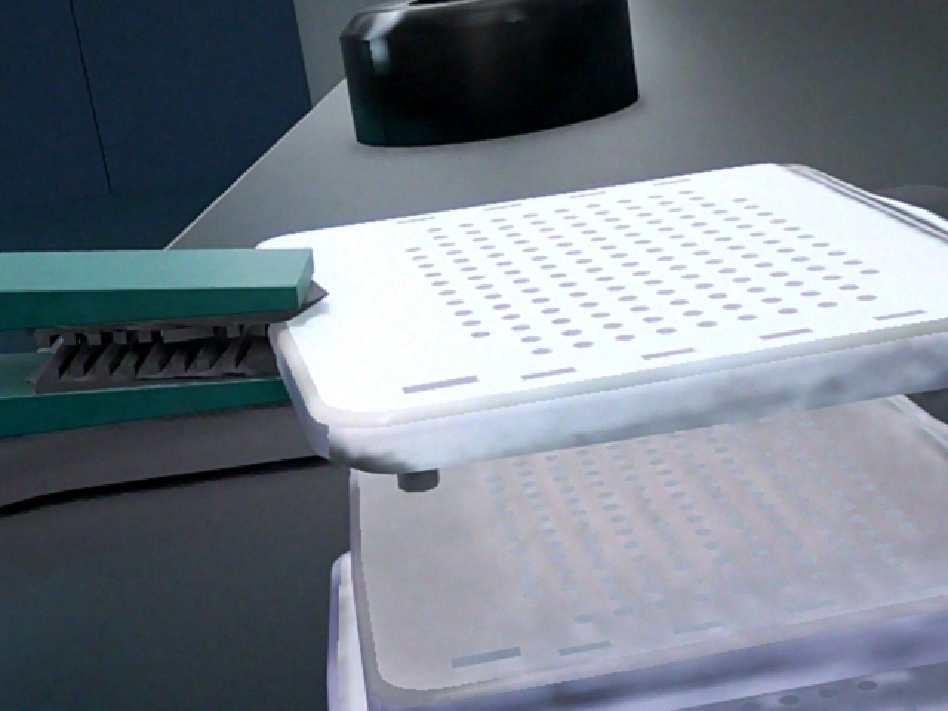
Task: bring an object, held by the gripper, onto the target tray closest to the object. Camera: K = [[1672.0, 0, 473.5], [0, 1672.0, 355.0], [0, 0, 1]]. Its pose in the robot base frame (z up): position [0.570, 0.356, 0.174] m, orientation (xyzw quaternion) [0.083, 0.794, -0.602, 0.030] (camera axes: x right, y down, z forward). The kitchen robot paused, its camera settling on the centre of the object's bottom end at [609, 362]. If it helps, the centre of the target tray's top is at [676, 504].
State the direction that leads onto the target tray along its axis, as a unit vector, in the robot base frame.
[0.00, 0.00, -1.00]
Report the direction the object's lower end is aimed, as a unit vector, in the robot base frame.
[0.04, -0.04, -1.00]
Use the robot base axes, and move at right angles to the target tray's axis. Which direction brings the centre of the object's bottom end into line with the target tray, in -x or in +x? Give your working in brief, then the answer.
Move right ≈ 8.8 mm, along [-0.99, 0.15, 0.00]
Move away from the camera ≈ 4.6 mm, along [-0.15, -0.99, 0.00]
x: 8.8 × -0.99 + 4.6 × -0.15 = -9.4 mm
=> -x
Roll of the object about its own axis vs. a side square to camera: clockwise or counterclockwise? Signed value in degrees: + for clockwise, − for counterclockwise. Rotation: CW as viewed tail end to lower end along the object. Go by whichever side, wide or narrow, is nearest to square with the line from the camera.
-15
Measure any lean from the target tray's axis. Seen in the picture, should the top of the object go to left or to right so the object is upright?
left
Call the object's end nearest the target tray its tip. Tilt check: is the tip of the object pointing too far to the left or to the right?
left
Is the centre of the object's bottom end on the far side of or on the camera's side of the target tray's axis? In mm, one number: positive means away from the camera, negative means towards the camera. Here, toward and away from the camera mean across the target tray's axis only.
-4.6
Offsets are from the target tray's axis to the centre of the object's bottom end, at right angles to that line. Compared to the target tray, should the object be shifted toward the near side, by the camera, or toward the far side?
Toward the far side, 4.6 mm.
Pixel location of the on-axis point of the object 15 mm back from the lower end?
[602, 280]
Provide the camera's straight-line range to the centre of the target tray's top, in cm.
31.0 cm
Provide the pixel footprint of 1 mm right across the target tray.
5.5
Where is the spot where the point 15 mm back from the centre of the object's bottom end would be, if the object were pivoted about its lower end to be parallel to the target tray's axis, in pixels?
[598, 280]
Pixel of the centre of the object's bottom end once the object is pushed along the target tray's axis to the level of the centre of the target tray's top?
[629, 519]
